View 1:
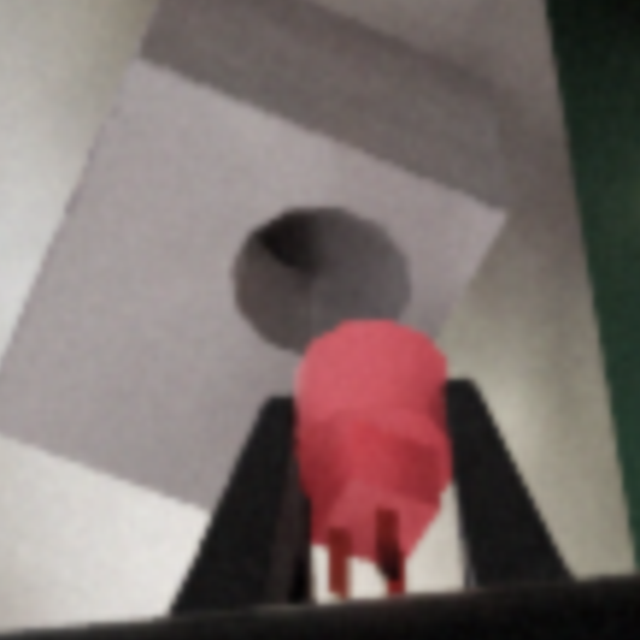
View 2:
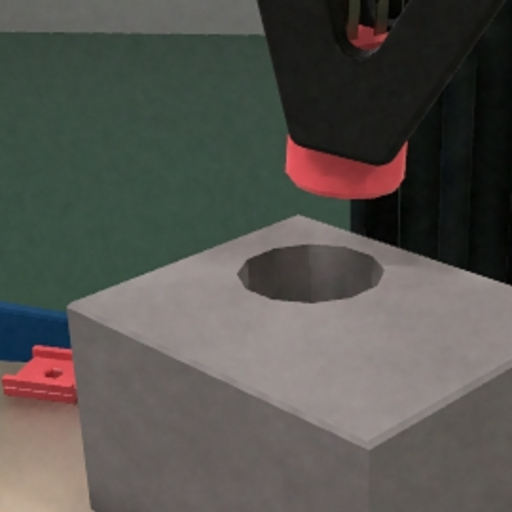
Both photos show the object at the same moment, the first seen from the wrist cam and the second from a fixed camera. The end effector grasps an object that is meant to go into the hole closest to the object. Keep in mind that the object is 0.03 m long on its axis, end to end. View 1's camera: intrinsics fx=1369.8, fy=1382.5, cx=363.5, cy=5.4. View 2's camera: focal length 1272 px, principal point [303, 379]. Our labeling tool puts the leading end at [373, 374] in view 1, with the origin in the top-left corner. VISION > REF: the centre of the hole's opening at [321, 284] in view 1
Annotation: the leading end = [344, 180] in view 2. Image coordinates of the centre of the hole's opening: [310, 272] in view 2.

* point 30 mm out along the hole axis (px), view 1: [306, 460]
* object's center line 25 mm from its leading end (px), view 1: [376, 555]
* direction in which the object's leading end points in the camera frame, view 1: [-0.01, -0.46, 0.89]
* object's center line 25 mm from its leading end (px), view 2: [356, 8]
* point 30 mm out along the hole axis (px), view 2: [306, 72]
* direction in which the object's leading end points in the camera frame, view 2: [-0.05, 0.88, 0.47]
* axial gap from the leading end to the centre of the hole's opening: 12 mm
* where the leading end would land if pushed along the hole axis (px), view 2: [345, 258]
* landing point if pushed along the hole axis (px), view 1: [374, 308]
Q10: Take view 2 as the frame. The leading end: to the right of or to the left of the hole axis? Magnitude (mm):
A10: right, 5 mm
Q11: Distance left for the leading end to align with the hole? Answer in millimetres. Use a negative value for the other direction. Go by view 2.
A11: 5
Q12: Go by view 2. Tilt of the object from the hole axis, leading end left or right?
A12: left
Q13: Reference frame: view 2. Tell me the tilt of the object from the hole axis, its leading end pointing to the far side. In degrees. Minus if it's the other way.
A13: 0
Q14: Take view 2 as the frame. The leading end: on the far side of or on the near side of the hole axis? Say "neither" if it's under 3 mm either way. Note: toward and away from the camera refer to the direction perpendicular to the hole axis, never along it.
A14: far side
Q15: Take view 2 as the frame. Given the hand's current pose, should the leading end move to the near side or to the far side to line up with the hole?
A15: near side
